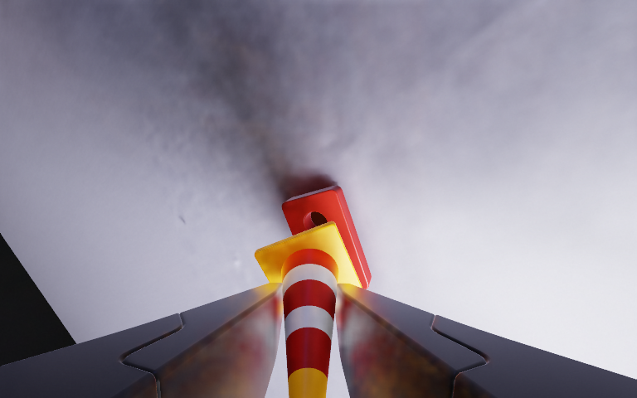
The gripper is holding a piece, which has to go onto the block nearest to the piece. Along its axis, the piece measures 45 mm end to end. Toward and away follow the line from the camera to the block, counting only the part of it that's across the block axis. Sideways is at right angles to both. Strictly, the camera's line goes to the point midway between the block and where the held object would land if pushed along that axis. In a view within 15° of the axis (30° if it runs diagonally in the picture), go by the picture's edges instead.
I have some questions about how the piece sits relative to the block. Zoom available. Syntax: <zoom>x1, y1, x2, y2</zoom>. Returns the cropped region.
<zoom>90, 48, 440, 398</zoom>
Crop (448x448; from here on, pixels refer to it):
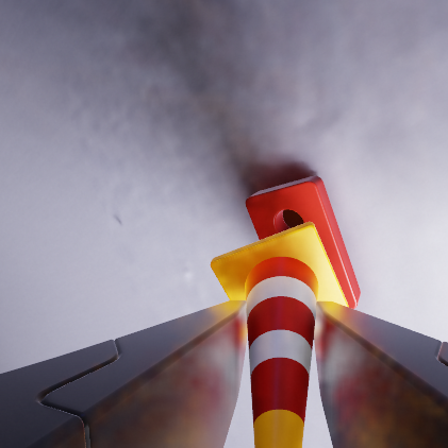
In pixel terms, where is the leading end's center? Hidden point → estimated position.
[282, 282]
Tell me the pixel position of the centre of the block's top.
[300, 253]
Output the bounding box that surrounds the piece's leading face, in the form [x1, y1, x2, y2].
[210, 219, 348, 337]
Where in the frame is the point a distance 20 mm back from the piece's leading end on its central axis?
[280, 341]
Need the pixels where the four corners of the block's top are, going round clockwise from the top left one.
[242, 200], [313, 179], [360, 309], [289, 314]
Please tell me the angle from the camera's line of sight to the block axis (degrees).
36
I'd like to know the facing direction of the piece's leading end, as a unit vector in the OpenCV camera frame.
[-0.02, -0.32, 0.95]
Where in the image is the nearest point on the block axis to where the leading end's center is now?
[279, 282]
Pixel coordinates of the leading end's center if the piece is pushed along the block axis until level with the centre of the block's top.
[302, 253]
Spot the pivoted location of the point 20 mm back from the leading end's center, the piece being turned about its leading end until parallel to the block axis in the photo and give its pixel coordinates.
[244, 337]
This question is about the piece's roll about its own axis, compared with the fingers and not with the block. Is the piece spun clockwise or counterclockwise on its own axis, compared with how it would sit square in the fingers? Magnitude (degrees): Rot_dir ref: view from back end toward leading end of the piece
24 degrees counterclockwise
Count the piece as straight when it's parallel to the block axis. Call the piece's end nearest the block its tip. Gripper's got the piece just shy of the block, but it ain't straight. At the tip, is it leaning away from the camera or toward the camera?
Away
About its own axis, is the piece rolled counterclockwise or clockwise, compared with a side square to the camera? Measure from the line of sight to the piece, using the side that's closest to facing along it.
counterclockwise
